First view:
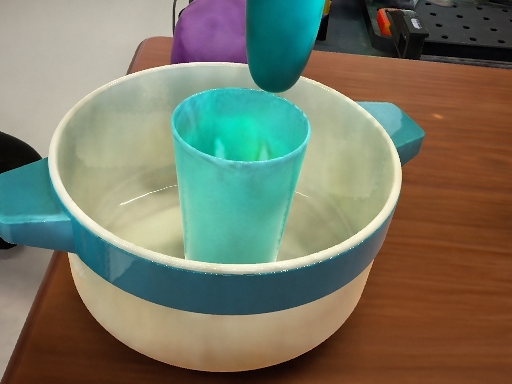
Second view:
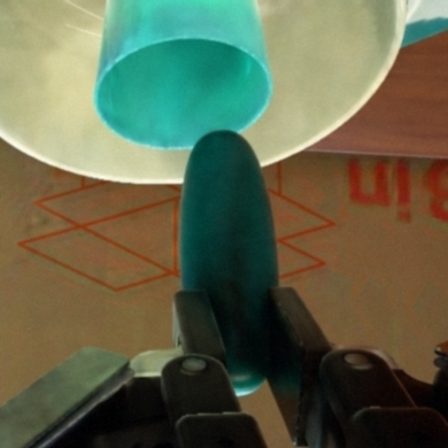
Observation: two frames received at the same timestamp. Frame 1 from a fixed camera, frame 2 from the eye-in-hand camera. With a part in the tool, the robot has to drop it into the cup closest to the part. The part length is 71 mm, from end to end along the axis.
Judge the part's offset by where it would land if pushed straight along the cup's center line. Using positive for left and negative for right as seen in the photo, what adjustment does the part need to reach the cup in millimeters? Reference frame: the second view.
+9.8 mm

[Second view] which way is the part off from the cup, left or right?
right
